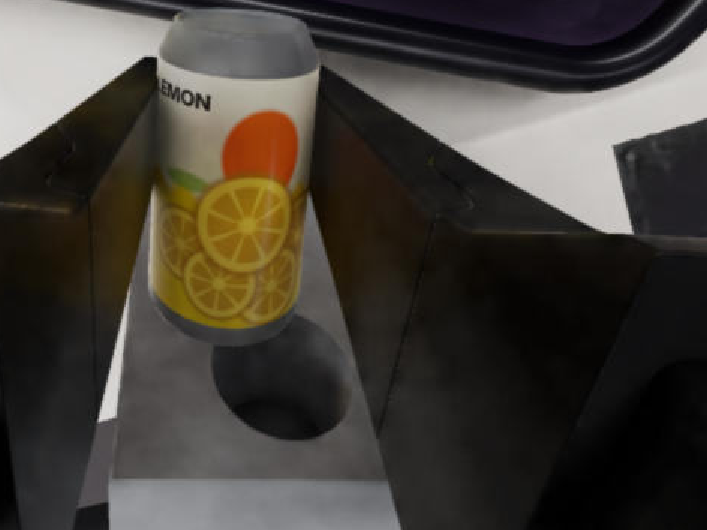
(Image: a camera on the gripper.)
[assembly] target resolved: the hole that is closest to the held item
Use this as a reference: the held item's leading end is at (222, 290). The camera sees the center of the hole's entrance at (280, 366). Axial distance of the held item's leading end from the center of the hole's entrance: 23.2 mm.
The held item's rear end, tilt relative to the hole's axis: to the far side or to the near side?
far side

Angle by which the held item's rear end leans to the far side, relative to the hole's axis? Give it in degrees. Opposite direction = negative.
6.7

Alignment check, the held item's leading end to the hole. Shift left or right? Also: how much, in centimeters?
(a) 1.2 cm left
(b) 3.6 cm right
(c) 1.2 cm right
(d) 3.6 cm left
c

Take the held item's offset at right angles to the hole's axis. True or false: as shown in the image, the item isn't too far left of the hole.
False

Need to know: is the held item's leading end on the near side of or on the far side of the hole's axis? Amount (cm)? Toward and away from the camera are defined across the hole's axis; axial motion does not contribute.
near side, 0.7 cm

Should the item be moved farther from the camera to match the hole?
Yes

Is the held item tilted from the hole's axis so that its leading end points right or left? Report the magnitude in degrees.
left, 0.5°

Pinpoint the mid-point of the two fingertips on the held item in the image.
(224, 85)

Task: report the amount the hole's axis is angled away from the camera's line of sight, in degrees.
41.3°

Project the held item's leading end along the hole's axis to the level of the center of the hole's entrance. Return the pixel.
(217, 385)
